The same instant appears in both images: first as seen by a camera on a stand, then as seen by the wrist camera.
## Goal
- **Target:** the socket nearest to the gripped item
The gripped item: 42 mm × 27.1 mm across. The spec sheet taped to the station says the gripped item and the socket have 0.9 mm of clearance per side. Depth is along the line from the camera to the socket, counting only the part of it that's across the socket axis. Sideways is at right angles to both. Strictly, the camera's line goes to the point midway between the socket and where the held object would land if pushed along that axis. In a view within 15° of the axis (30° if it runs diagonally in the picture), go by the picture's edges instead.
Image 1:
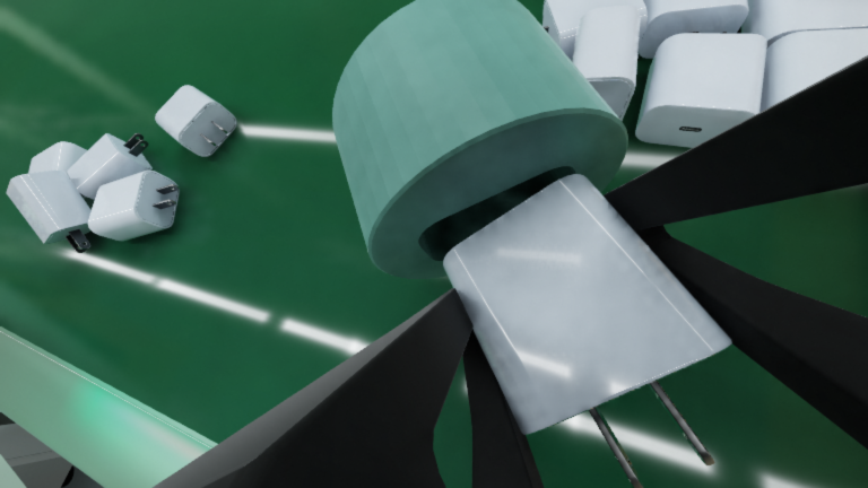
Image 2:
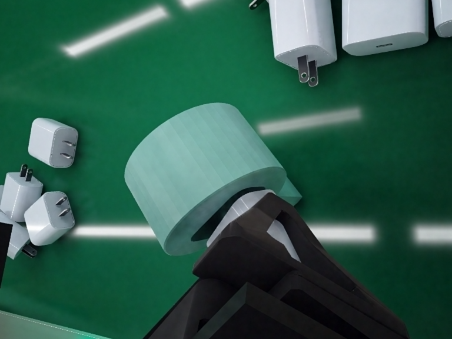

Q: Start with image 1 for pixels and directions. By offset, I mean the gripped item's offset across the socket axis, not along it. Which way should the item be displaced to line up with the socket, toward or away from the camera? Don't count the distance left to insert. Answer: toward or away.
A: toward
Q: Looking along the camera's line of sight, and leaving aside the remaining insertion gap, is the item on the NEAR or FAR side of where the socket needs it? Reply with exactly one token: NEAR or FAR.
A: FAR
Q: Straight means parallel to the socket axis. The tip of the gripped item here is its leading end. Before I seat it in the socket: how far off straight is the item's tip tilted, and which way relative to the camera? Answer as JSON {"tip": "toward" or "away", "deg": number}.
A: {"tip": "away", "deg": 4}
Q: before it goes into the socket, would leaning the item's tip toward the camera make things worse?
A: no
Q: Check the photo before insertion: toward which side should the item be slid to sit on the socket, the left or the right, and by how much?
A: The left, 3 mm
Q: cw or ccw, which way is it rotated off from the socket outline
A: ccw
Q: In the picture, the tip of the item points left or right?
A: left
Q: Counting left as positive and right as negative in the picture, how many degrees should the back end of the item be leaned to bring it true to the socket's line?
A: 5°
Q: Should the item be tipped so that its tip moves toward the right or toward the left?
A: Its tip should move toward the right.
